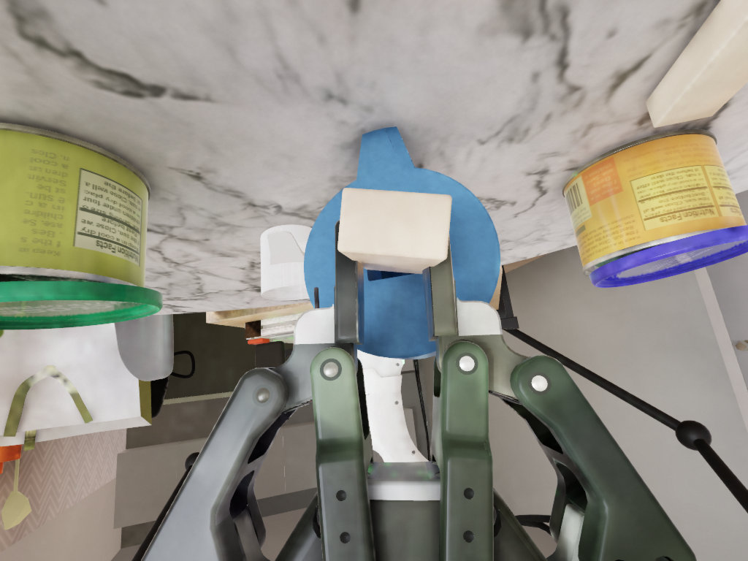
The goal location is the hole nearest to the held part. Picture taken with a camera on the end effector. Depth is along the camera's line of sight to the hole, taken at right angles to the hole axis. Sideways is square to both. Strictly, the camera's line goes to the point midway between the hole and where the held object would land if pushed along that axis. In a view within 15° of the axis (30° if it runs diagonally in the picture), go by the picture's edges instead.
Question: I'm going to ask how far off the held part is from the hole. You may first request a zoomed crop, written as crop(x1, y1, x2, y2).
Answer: crop(260, 130, 530, 400)
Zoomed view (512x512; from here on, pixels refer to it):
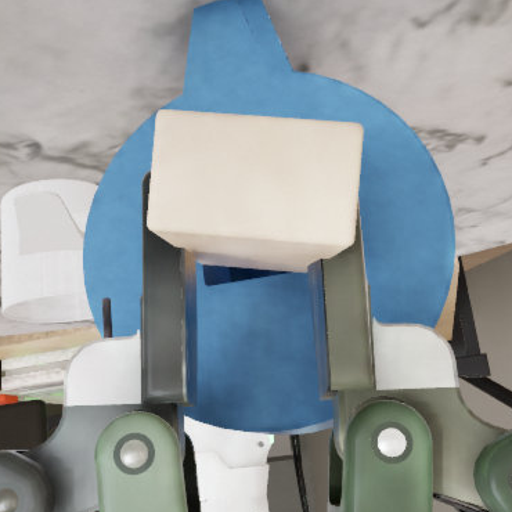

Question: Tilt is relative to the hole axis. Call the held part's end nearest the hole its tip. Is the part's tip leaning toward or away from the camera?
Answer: It's leaning away from the camera.

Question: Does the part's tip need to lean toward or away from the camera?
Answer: It needs to lean toward the camera.

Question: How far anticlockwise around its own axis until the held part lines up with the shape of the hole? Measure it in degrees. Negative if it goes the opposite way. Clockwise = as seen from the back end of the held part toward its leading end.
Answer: 13

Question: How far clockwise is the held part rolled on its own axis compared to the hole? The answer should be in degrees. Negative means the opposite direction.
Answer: 13

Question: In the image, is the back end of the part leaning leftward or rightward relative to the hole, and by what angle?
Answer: Rightward, 2°

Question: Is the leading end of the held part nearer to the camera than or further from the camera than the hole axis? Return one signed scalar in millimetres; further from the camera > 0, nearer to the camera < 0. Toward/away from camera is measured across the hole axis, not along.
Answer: 0

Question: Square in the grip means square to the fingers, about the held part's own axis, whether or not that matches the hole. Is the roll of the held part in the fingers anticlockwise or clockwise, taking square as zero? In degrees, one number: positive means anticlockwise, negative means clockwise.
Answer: -7

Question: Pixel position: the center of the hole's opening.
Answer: x=258, y=240

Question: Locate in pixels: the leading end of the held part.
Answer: x=256, y=236

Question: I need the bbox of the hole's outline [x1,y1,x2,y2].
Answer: [196, 194, 324, 286]

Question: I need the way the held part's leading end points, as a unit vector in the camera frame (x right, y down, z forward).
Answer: [0.06, 0.03, 1.00]

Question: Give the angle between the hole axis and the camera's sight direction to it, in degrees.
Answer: 18°

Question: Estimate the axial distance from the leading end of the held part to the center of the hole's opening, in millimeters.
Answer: 4 mm

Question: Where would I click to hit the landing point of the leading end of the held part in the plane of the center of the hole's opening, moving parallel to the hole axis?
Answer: x=258, y=240
